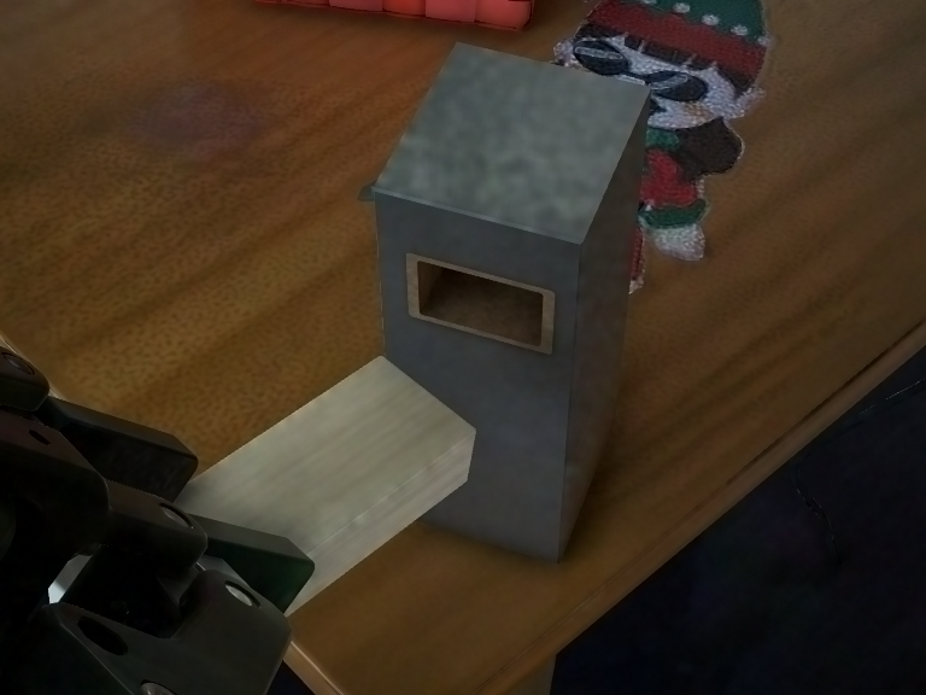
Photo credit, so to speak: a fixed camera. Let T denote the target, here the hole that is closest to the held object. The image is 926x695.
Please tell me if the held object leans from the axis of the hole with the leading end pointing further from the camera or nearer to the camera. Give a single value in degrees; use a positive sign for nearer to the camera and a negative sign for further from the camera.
-1.4
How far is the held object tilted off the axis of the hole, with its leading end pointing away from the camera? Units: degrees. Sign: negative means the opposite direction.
1.4
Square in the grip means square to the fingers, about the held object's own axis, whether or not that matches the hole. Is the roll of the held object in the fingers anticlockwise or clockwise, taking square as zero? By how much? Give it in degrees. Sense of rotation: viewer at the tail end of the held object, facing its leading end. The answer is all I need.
0.8 degrees clockwise
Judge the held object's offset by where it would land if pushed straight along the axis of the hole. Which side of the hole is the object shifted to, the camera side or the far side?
The far side, 2 mm.
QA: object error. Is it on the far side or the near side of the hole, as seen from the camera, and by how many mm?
Far side, 2 mm
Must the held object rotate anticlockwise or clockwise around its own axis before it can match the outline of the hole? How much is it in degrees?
3.7 degrees anticlockwise
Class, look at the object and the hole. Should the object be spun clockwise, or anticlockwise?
anticlockwise
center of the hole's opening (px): [479, 304]
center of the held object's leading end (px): [424, 417]
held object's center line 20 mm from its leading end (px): [346, 472]
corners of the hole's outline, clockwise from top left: [417, 260], [543, 293], [540, 347], [419, 313]
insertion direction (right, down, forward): [0.35, -0.72, 0.60]
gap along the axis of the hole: 28 mm
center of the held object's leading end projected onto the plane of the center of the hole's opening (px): [476, 311]
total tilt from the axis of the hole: 24.3 degrees
